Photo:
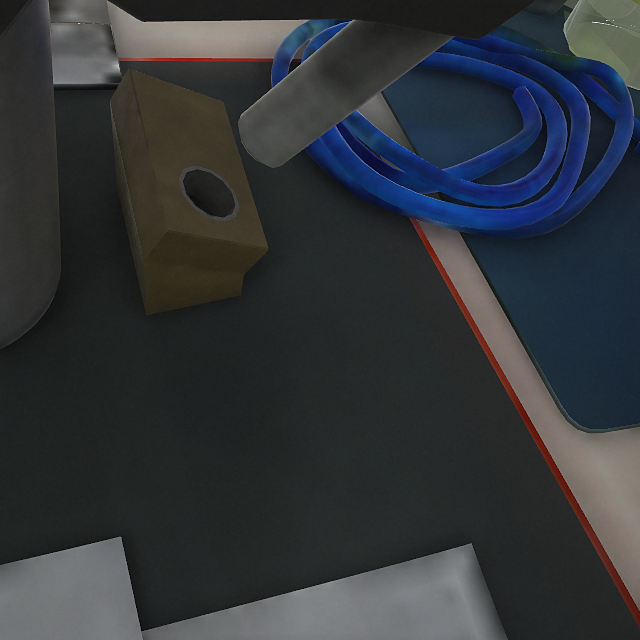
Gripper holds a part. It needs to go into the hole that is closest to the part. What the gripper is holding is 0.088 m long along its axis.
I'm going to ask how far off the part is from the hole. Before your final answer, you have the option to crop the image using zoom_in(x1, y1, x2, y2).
zoom_in(80, 0, 430, 350)
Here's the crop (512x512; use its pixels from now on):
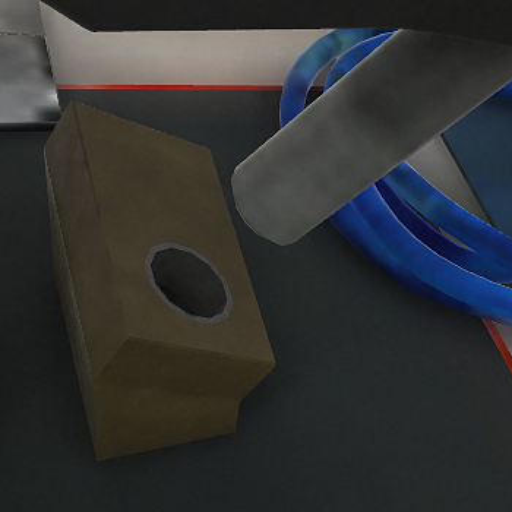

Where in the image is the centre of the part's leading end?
(257, 212)

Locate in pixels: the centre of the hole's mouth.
(189, 282)

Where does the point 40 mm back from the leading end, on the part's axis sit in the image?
(441, 65)

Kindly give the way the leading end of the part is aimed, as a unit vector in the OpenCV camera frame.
[-0.74, 0.39, 0.55]

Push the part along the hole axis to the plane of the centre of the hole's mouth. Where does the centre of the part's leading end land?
(190, 292)

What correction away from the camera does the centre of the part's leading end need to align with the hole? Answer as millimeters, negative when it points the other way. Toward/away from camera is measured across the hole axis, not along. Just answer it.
2.2

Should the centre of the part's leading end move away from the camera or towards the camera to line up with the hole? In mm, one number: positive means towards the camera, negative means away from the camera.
-2.2

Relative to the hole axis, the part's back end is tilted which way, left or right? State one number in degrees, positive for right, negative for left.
10.2

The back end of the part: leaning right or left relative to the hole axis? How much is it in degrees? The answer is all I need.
Right, 10.2°
